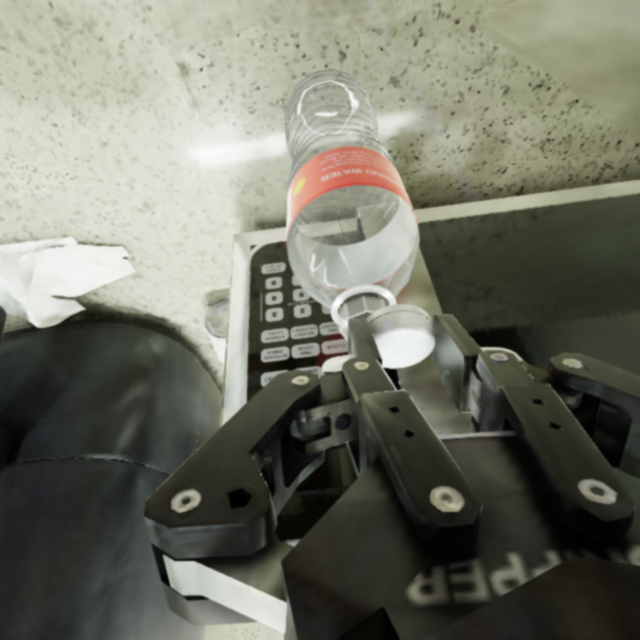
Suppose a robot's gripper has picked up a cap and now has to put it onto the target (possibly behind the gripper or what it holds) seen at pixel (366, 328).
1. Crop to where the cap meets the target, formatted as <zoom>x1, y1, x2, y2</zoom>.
<zoom>280, 190, 470, 380</zoom>
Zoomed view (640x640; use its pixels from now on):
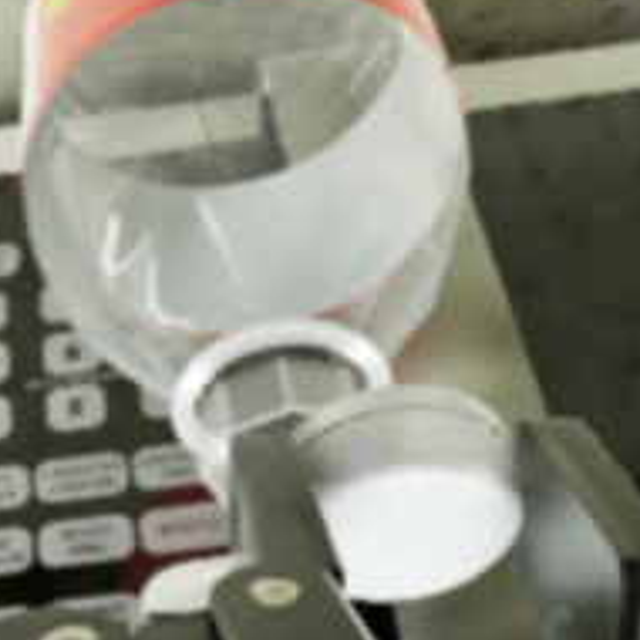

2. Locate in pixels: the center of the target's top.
(291, 464)

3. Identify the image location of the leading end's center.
(389, 460)

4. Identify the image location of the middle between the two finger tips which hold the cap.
(398, 504)

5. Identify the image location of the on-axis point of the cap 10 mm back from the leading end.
(404, 527)

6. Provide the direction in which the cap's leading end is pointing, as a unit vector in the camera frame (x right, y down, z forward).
[-0.06, -0.77, 0.64]

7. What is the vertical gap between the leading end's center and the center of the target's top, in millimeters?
4.7

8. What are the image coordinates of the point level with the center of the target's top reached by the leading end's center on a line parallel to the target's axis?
(381, 429)

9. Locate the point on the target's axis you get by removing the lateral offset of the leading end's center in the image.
(297, 495)

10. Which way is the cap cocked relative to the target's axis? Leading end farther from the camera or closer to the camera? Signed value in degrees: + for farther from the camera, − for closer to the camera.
1

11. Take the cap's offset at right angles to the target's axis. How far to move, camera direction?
3.1 mm away from the camera.

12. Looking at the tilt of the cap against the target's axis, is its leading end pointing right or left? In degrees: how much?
1° right
